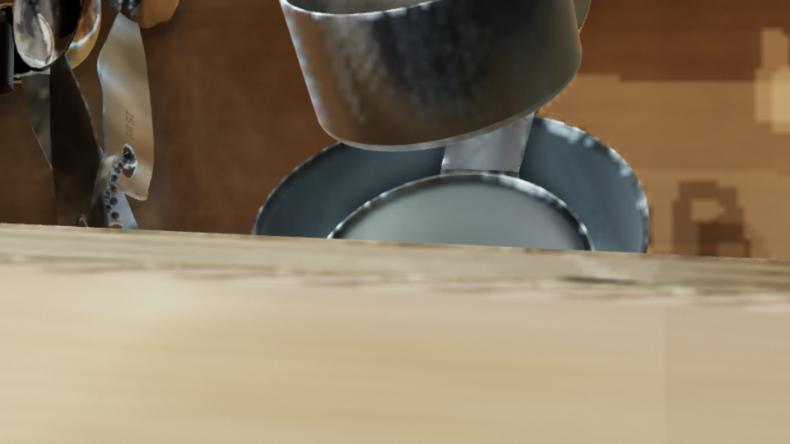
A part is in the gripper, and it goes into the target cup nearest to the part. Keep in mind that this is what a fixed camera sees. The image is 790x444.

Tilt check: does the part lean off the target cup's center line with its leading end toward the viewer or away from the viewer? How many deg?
Toward, 10 degrees

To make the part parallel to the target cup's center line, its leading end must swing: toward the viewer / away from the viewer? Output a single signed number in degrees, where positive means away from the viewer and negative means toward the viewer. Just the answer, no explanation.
10

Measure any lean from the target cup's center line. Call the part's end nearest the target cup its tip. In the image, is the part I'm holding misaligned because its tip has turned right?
Yes

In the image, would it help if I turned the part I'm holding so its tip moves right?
No

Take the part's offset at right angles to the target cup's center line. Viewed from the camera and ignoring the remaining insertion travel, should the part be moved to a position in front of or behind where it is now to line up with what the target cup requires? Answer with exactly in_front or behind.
behind

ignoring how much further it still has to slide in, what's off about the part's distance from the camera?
it's too close
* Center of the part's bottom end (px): (448, 91)
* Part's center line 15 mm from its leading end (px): (431, 21)
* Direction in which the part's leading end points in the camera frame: [0.23, 0.86, 0.47]
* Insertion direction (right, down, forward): [0.08, 0.78, 0.62]
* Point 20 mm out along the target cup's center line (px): (448, 155)
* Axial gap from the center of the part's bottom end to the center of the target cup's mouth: 40.0 mm
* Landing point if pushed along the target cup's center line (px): (462, 249)
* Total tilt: 13 degrees
